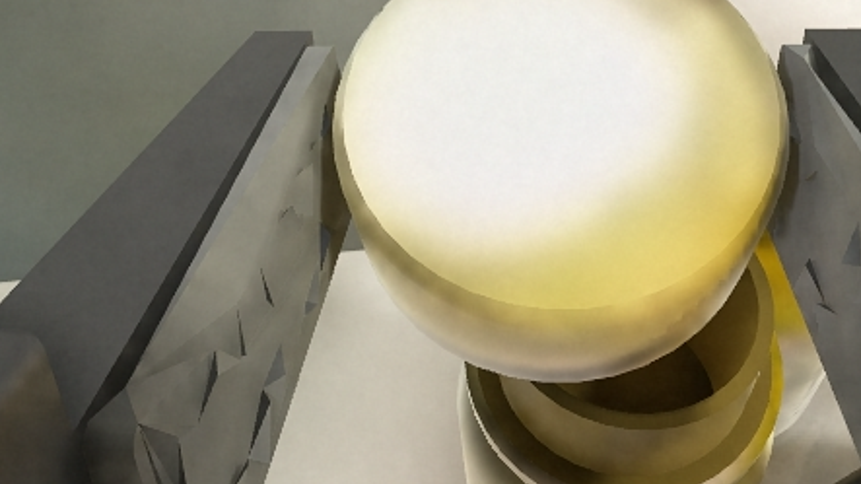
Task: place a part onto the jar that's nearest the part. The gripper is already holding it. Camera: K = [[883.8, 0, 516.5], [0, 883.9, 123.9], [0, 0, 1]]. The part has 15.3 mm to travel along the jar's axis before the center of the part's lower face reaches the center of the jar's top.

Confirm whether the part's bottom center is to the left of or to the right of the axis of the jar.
Left

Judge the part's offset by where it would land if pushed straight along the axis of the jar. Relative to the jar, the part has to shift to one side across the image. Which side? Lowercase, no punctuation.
right

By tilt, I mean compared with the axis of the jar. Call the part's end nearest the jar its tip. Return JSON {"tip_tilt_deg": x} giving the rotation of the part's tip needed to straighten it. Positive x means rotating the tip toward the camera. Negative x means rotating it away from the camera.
{"tip_tilt_deg": 12}
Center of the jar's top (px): [632, 293]
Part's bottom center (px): [555, 188]
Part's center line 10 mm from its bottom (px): [558, 129]
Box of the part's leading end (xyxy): [360, 29, 752, 386]
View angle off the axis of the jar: 31°
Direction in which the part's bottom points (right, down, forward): [0.02, 0.49, 0.87]
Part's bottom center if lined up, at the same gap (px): [650, 195]
